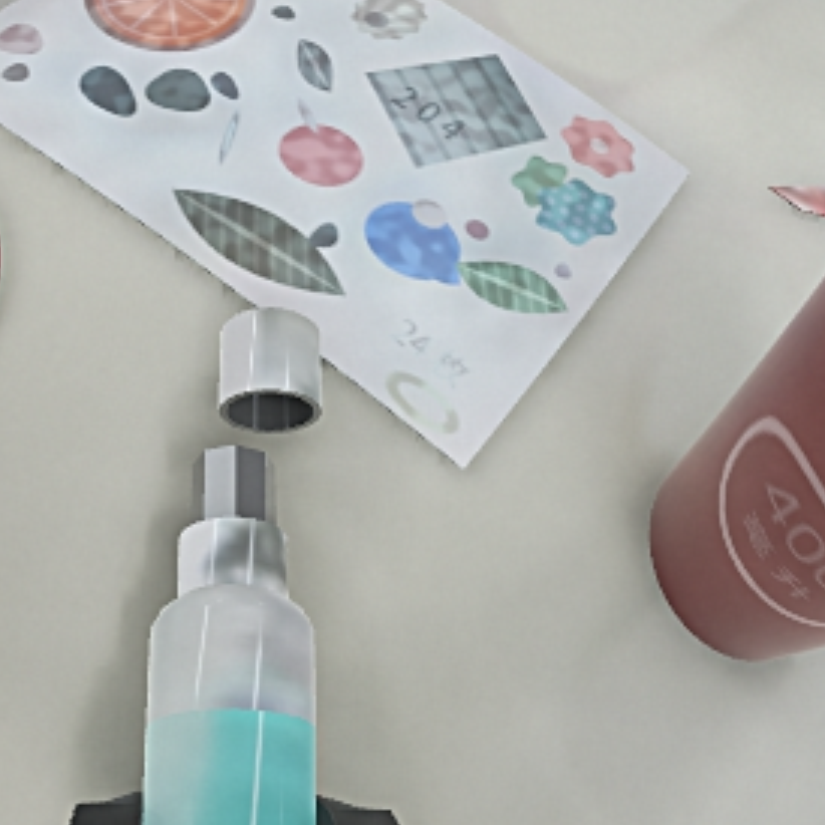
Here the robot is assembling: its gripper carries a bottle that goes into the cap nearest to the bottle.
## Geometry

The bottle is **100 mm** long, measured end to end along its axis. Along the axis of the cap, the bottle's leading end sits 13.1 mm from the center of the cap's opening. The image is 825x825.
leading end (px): x=233, y=465
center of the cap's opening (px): x=270, y=412
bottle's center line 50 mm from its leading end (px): x=232, y=665
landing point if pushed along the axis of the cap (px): x=234, y=416

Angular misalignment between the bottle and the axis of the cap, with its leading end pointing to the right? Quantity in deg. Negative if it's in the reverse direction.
-1

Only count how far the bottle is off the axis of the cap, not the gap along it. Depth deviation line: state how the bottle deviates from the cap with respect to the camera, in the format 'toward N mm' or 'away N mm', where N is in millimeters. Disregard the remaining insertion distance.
away 2.7 mm

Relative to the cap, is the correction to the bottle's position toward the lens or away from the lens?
Toward the lens

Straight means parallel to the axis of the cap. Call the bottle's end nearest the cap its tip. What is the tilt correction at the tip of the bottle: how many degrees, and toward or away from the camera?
7° toward the camera

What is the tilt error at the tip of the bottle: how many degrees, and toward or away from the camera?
7° away from the camera
